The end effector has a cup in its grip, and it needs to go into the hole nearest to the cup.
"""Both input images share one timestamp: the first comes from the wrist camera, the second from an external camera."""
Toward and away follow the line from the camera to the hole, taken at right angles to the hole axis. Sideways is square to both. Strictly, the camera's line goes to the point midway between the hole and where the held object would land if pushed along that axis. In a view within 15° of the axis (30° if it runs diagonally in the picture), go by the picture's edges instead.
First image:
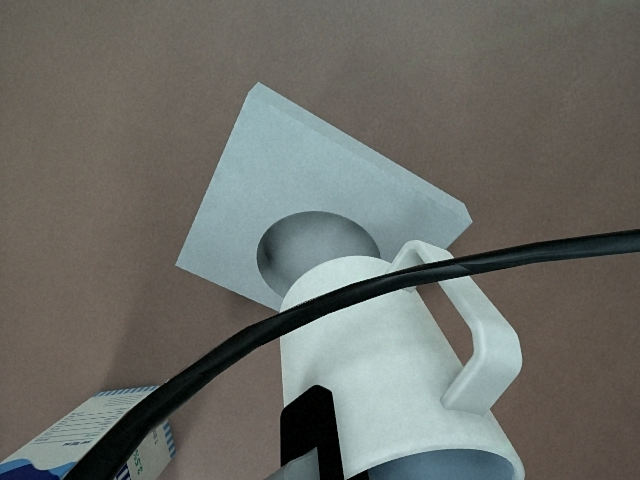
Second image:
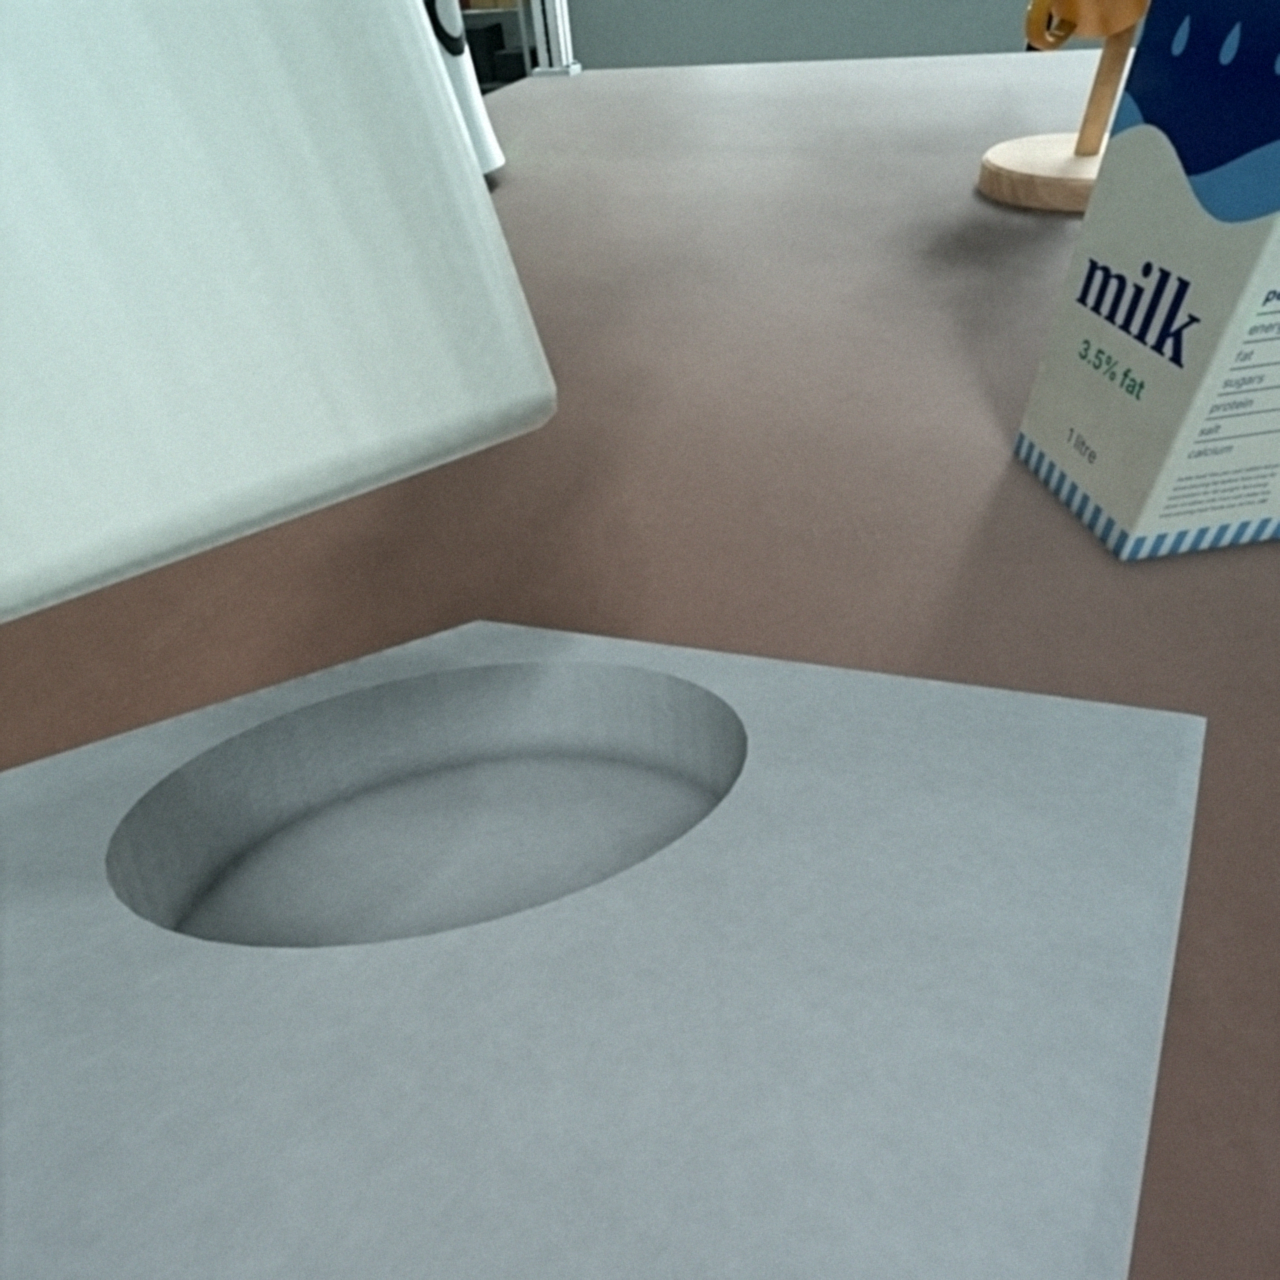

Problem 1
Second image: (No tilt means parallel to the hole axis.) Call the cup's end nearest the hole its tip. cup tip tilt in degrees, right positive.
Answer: 14
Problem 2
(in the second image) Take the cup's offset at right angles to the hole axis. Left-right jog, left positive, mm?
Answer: -14.3 mm
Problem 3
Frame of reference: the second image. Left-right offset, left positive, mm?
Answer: 14.3 mm
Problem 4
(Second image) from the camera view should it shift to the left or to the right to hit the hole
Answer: to the right
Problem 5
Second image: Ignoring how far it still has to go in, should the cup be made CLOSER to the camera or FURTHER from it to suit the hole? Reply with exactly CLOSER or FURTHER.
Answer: CLOSER
